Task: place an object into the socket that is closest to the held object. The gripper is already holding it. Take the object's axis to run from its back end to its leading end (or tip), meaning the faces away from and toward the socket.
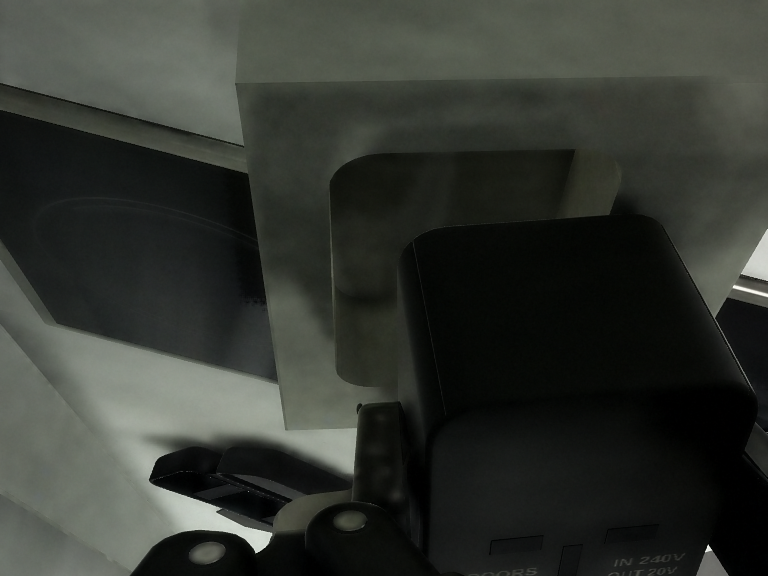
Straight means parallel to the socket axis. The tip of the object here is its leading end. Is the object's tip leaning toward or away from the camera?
It's leaning away from the camera.
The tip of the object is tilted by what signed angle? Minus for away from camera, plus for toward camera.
-14°
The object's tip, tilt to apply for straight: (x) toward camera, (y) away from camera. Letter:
x
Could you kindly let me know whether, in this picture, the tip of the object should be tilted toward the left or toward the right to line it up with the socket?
The tip should be tilted toward the right.
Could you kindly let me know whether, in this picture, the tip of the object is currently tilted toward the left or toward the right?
The tip is tilted toward the left.
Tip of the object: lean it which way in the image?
Right
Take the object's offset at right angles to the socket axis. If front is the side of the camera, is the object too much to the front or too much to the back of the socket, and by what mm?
Too much to the back, 12.2 mm.
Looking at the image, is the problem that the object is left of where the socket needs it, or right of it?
It's right of it.
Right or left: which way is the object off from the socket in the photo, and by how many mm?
Right, 9.3 mm
